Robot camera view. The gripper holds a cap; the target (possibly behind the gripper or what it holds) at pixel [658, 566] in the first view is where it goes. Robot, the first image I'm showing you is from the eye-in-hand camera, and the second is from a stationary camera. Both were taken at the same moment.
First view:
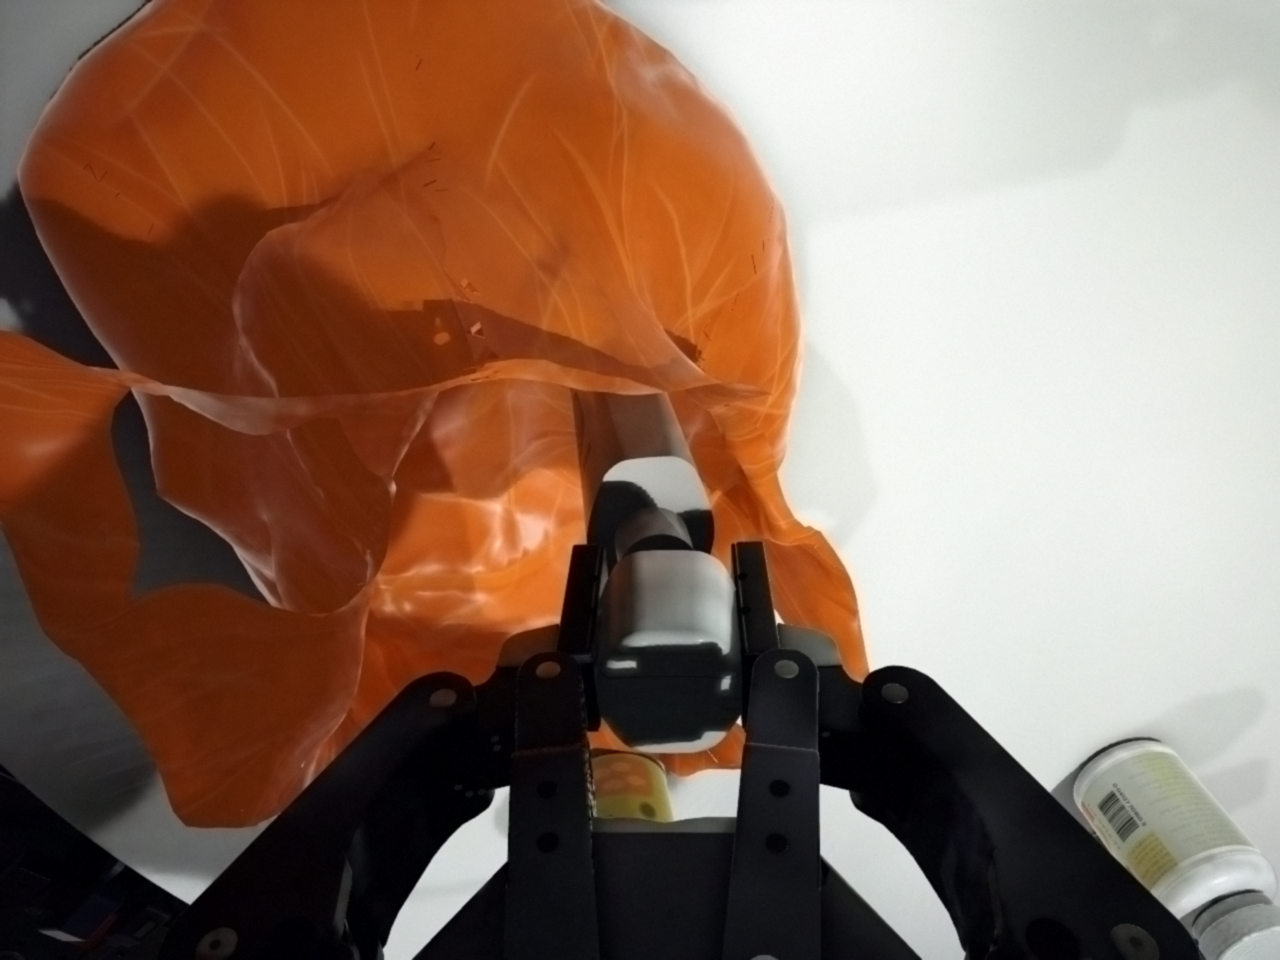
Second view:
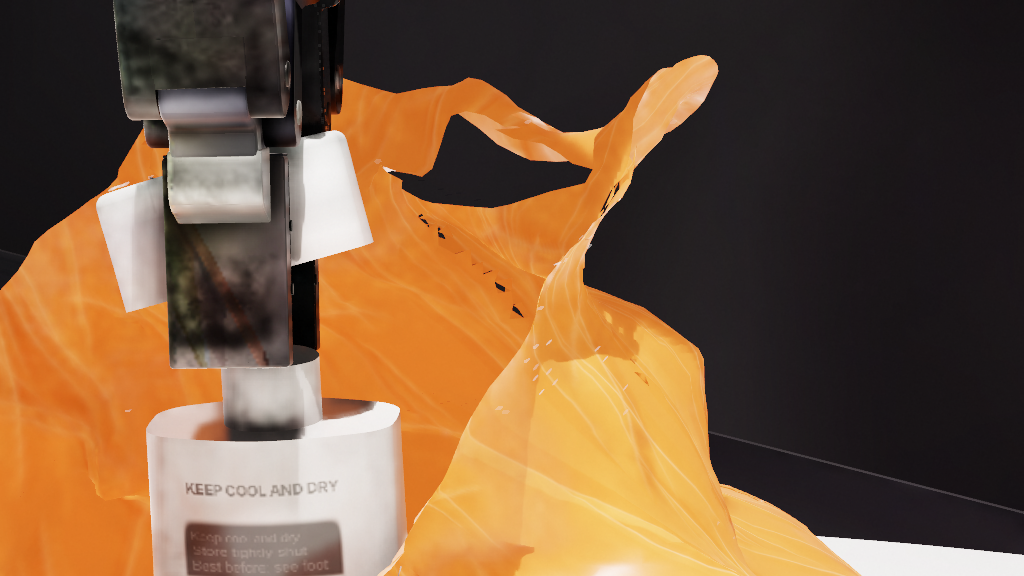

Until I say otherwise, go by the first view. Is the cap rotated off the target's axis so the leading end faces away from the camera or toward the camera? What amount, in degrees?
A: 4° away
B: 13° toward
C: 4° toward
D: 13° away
B
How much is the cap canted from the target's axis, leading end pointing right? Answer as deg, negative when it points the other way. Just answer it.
11
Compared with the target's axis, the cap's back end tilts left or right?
Left
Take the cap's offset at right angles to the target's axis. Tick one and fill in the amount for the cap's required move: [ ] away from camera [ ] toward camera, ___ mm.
Toward camera, 2.6 mm
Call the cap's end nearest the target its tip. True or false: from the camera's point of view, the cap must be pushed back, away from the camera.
False
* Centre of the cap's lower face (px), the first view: (669, 616)
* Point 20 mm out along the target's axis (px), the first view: (672, 623)
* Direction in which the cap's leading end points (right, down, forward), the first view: [0.02, -0.71, 0.70]
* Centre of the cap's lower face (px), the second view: (250, 277)
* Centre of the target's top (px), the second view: (270, 356)
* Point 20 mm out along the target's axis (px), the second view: (263, 247)
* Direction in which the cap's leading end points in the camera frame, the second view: [0.27, 0.96, 0.04]
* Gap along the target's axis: 14.6 mm
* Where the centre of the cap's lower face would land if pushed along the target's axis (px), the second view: (255, 356)
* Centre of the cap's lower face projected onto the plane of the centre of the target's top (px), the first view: (659, 575)
